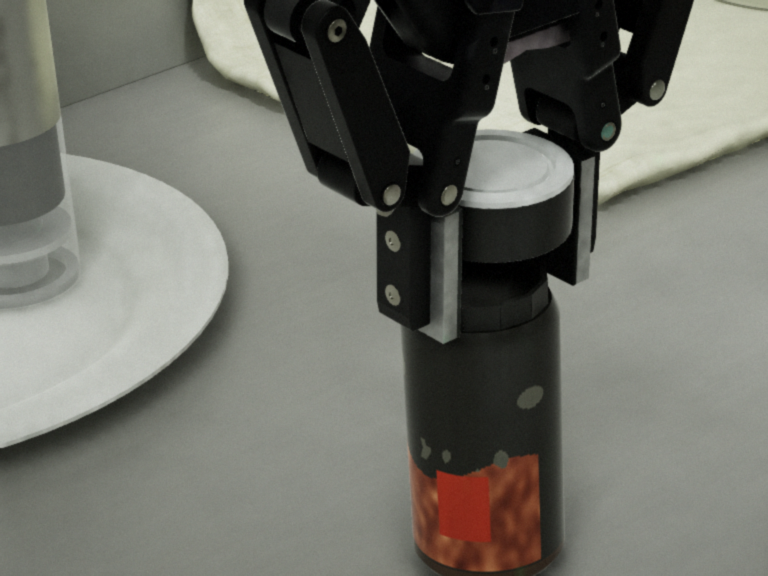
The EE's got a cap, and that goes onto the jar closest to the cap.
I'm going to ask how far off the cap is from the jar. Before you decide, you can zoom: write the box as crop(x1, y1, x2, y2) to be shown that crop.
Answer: crop(350, 130, 610, 390)
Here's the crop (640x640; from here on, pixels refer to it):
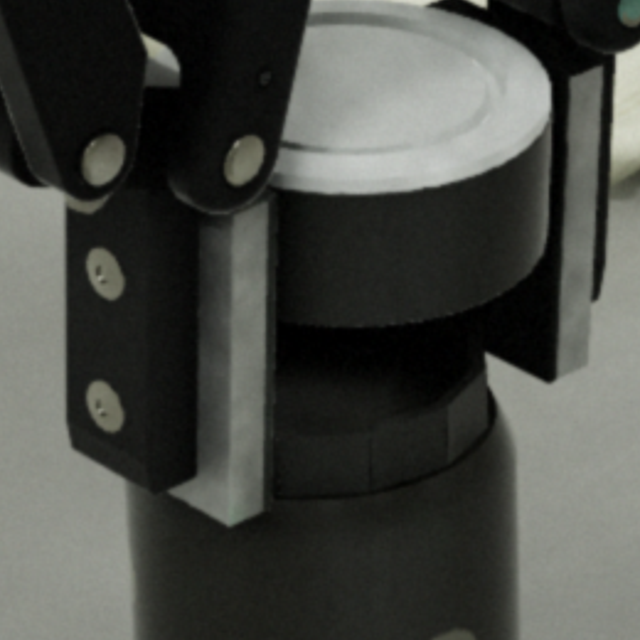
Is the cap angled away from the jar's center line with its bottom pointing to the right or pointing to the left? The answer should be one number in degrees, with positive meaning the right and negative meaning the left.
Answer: -3
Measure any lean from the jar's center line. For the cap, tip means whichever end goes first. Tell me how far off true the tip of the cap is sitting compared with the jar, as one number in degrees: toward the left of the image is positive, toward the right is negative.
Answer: 3°
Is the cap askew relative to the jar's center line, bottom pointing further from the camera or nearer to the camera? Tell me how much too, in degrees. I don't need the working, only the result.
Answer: further, 2°
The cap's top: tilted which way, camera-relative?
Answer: Toward the camera.
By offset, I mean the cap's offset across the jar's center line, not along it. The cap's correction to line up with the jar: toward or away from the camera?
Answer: Toward
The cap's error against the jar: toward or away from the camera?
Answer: Away
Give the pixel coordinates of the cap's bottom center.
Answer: [344, 230]
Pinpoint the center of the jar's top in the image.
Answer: [315, 355]
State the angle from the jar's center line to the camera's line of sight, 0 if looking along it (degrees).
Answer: 63°
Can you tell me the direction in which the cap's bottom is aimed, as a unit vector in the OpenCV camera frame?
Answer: [0.01, 0.87, 0.49]
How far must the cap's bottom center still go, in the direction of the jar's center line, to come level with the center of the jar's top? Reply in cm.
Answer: 1.28 cm
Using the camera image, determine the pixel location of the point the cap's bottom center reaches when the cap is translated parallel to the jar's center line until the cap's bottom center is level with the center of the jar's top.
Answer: [348, 341]
